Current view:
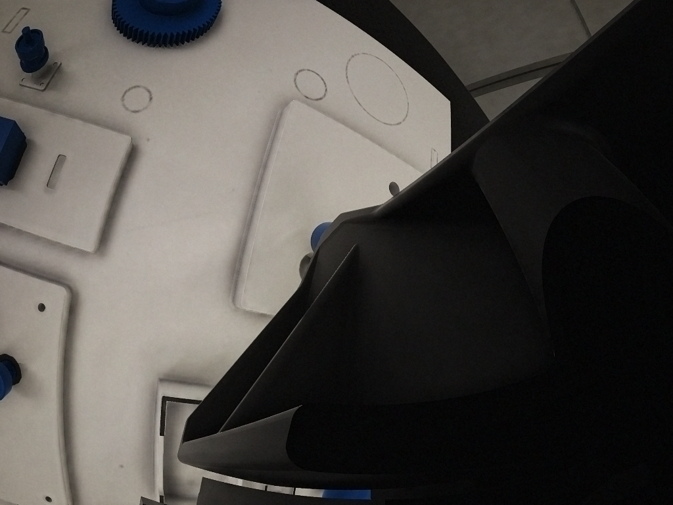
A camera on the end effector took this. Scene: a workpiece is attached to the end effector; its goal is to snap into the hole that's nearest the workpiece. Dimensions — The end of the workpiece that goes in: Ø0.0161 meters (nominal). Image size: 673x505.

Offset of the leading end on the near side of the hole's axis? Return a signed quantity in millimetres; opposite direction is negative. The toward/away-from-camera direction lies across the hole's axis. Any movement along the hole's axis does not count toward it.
+2.2

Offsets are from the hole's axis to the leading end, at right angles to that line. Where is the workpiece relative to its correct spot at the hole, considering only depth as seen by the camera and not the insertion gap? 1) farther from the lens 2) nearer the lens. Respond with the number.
2

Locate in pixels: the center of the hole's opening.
(315, 269)

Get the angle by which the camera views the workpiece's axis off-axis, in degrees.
19°

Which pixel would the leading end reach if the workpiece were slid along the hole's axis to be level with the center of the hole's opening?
(308, 244)

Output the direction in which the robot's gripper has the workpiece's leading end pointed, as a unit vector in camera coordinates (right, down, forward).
[-0.34, -0.11, 0.93]

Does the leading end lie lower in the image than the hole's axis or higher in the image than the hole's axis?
higher

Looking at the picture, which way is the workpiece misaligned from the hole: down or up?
Up

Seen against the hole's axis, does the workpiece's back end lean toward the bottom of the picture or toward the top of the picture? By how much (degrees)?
down, 9°

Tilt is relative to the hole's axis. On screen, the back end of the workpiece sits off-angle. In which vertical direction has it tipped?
Down

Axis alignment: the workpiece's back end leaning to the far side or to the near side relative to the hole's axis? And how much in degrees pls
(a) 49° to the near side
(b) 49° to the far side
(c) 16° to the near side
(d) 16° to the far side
c

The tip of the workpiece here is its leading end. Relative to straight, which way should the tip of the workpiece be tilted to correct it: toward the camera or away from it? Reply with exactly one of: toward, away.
toward

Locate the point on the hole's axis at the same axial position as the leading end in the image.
(336, 268)

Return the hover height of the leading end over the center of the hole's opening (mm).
16.8 mm

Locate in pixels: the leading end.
(328, 241)
